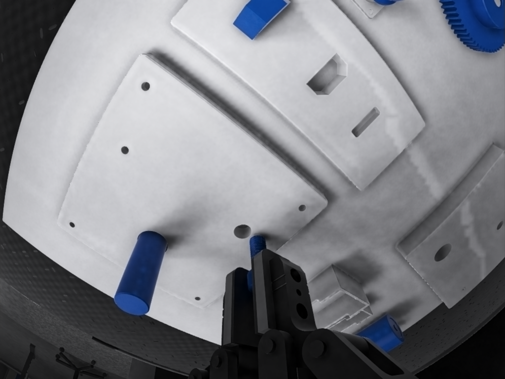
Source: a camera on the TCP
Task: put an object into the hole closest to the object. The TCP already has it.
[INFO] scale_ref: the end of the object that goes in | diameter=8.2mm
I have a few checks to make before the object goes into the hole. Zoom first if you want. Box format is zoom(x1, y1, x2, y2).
zoom(190, 180, 290, 280)
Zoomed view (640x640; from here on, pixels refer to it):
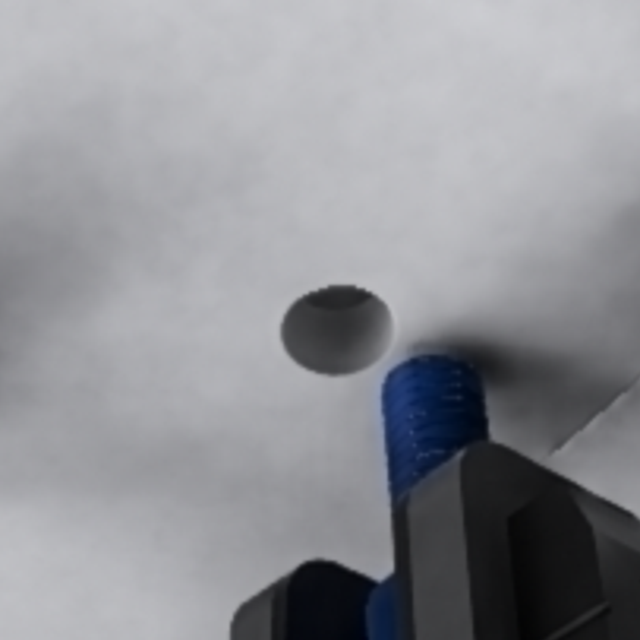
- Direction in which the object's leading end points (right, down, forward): [-0.07, -0.64, 0.77]
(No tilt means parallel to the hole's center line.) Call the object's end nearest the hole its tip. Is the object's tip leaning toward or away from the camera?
It's leaning toward the camera.
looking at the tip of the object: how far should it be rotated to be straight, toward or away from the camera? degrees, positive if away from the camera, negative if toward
+11°
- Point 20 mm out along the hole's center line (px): [349, 507]
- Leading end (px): [431, 384]
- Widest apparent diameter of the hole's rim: 112 px
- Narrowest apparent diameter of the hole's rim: 88 px
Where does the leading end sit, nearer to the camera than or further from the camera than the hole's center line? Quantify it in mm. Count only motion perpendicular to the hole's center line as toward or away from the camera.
Further, 5.0 mm
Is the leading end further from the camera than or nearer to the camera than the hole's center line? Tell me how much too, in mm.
Further, 5.0 mm
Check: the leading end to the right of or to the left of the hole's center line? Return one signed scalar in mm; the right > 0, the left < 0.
7.0
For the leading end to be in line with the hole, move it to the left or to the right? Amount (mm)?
Left, 7.0 mm
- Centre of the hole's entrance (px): [338, 332]
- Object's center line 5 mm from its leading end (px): [437, 433]
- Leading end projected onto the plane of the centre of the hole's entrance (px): [429, 372]
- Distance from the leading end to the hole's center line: 8.6 mm
